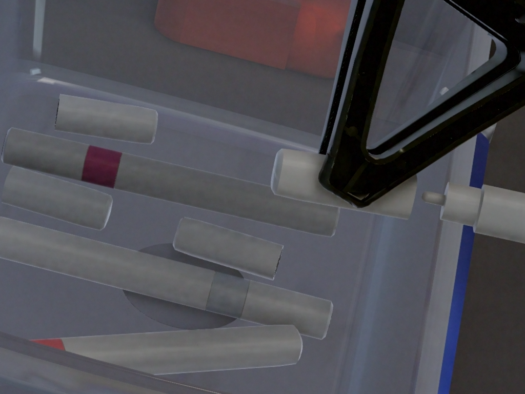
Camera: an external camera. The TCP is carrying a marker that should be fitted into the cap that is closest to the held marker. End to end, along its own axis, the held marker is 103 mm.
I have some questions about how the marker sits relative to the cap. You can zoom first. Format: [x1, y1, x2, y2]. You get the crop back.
[355, 100, 525, 270]
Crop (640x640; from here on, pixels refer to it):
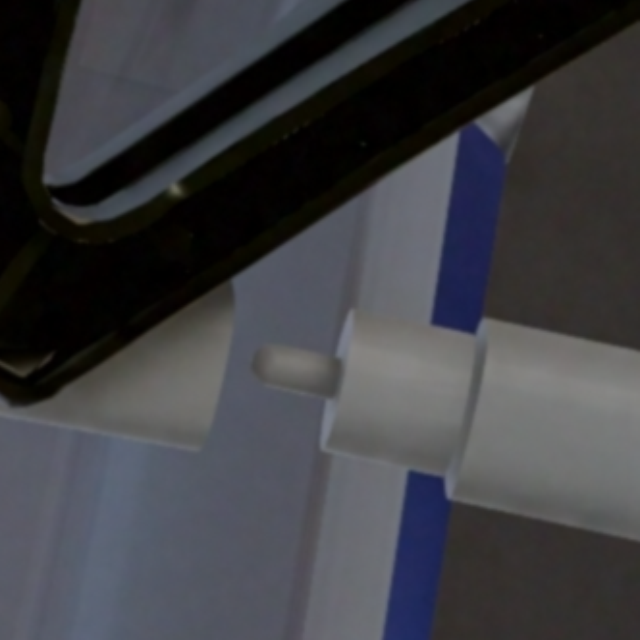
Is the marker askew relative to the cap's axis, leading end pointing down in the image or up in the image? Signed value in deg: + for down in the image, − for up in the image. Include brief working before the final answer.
Leading end at [251, 360]
20 mm back along its center line: [525, 420]
If it were straight, that would be at [522, 409]
The difference has a component of 10.2 px down in the image
At about 14.05 px/mm, that's 10.2 / 14.05 = 0.7 mm
Its tail end leans asin(0.7 / 20) = 2° that way, so its leading end points up in the image
Final answer: -2
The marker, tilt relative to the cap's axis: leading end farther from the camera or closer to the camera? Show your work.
Leading end at [251, 360]
20 mm back along its center line: [525, 420]
If it were straight, that would be at [522, 409]
The difference has a component of 7.0 px closer to the camera
At about 3.12 px/mm, that's 7.0 / 3.12 = 2.2 mm
Its tail end leans asin(2.2 / 20) = 6° that way, so its leading end points farther from the camera
Final answer: Farther
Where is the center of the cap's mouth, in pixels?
[210, 359]
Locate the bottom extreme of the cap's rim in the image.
[196, 436]
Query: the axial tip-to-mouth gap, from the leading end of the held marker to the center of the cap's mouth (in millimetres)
2.9 mm
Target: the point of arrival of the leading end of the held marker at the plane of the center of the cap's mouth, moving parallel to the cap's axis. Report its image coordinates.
[211, 353]
